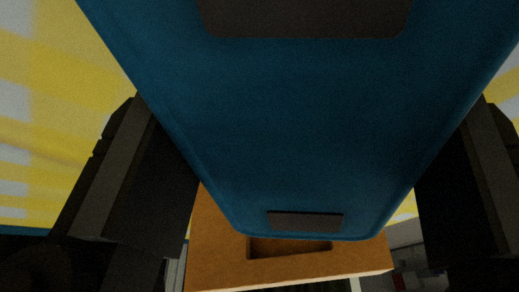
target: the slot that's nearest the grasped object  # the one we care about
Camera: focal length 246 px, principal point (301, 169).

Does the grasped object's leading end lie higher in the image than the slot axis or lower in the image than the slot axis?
lower

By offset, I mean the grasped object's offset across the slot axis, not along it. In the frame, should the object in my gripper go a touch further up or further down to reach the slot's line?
up

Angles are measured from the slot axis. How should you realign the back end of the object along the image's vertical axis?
Tilt it down

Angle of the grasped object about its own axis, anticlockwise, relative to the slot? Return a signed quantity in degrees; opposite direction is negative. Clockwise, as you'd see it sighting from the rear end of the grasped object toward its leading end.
-9

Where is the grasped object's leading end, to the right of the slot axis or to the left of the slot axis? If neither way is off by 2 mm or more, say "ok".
right

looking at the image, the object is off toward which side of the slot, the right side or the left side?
the right side

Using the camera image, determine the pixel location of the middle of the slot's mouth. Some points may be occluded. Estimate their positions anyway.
(288, 236)

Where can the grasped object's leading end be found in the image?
(306, 215)

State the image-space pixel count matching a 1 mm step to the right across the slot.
1.5

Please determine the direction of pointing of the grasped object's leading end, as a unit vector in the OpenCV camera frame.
[0.02, 0.55, 0.83]

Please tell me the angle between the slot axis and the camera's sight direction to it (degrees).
14°

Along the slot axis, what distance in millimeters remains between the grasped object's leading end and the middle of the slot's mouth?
Hard to tell from nearly end-on: roughly 50 to 68 mm. A side view would settle it.

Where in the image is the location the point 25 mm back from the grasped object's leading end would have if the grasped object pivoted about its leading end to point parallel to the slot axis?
(306, 192)
